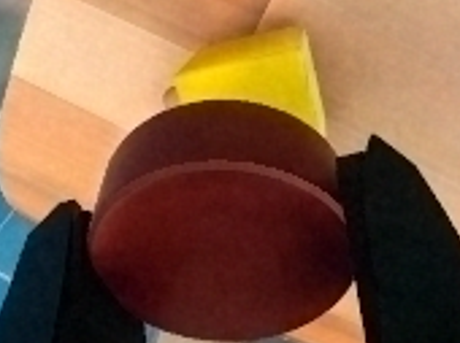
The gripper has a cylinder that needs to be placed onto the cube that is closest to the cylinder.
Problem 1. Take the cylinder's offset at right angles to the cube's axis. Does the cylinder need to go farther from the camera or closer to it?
Closer to the camera, by 2.0 mm.
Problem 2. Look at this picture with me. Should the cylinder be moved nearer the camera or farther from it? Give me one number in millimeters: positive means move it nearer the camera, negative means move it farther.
+2.0 mm
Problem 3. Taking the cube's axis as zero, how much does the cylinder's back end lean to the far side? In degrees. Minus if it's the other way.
12
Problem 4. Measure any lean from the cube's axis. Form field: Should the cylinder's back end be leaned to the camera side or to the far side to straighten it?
The back end should be leaned 12° to the camera side.
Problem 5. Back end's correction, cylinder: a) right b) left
b
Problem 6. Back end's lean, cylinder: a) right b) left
a
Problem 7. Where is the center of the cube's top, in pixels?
[250, 121]
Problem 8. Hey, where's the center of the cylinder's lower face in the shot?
[226, 198]
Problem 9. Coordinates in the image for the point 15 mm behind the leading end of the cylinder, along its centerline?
[223, 264]
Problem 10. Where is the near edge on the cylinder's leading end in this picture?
[265, 100]
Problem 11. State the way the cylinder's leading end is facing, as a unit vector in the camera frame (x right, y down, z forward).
[-0.03, -0.64, 0.77]
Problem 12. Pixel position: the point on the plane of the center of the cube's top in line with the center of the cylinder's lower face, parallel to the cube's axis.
[249, 129]
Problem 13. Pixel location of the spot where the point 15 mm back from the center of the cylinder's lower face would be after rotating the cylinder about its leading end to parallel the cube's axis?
[210, 245]
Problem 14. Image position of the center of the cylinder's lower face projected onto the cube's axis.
[227, 187]
